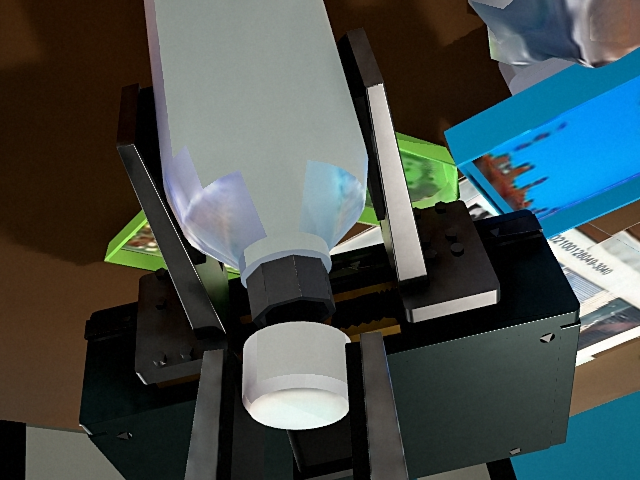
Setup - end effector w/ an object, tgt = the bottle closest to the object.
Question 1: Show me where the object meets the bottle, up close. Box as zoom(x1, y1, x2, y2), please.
zoom(190, 280, 350, 440)
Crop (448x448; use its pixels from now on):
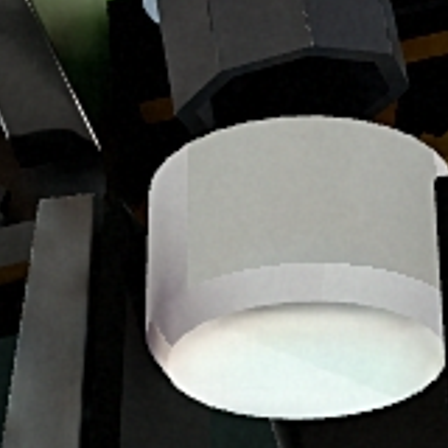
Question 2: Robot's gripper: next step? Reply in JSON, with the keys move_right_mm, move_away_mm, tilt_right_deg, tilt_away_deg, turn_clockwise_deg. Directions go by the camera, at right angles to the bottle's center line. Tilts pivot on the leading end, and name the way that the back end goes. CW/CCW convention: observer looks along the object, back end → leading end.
{"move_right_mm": 0.7, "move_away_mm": -4.8, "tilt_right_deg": 8, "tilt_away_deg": 8, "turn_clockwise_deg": 0}
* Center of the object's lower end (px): (302, 194)
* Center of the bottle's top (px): (293, 101)
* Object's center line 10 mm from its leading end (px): (305, 323)
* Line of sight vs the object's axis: 61°
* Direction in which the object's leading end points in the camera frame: [-0.04, -0.79, 0.61]
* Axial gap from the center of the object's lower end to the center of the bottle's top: 5.2 mm
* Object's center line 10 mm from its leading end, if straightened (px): (327, 327)
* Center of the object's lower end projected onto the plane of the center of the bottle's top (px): (289, 128)
